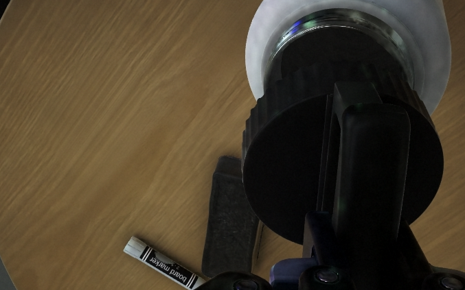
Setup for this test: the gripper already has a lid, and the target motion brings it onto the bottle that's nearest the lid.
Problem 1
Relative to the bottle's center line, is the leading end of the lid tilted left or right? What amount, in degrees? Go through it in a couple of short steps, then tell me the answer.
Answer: Leading end at (334, 143)
50 mm back along its center line: (354, 237)
If it were straight, that would be at (314, 221)
The difference has a component of 42.7 px right
At about 3.45 px/mm, that's 42.7 / 3.45 = 12.4 mm
Its back end leans asin(12.4 / 50) = 14° that way, so its leading end points left
=> left, 14 degrees
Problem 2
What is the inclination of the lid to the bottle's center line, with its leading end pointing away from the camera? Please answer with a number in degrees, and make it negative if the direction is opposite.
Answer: -3
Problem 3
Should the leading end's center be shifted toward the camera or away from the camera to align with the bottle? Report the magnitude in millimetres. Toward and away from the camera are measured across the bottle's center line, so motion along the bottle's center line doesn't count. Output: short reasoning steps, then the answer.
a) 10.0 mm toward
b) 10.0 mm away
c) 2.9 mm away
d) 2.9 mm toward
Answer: Leading end at (334, 143), bottle at (334, 95)
Gap along the axis ≈ 19.2 mm
Pushed straight on, it lands at (340, 121)
Its miss has a component of 23.1 px away from the camera
Scale that way ≈ 2.3 px/mm
Offset = 23.1 / 2.3 = 10.0 mm
=> a
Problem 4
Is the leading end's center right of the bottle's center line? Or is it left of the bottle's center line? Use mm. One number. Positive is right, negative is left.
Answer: +5.0
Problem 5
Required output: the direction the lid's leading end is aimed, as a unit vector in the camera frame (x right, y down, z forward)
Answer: [0.00, -0.55, 0.83]
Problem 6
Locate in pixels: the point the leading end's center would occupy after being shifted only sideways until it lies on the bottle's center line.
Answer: (328, 116)
